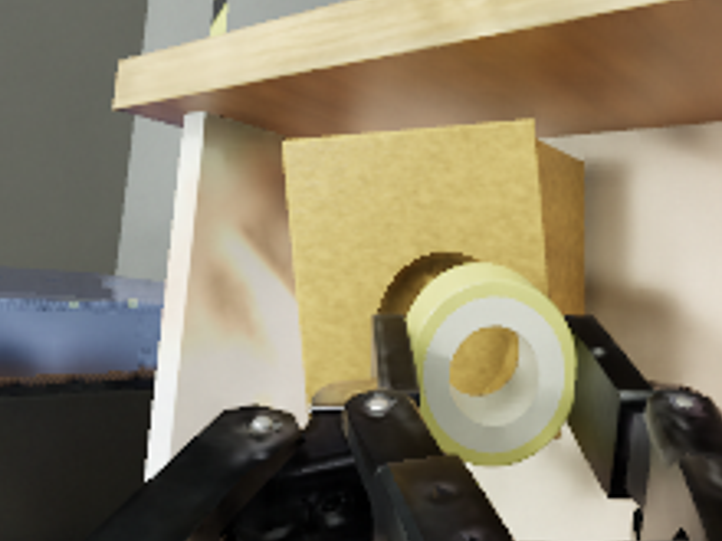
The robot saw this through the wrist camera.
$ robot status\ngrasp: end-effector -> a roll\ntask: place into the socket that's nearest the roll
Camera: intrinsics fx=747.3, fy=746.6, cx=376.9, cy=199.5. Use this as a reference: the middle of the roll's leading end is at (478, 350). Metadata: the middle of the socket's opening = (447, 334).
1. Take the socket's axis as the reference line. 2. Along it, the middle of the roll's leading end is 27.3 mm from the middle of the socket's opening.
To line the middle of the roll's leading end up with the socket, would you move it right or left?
Left

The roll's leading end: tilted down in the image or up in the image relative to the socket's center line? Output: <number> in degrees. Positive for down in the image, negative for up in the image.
-8

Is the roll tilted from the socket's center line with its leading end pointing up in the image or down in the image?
Up

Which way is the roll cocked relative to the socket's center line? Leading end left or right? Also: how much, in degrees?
Right, 1°
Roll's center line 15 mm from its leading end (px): (492, 375)
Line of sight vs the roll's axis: 23°
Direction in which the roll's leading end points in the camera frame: [-0.06, -0.15, 0.99]
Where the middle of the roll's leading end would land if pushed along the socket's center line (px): (456, 328)
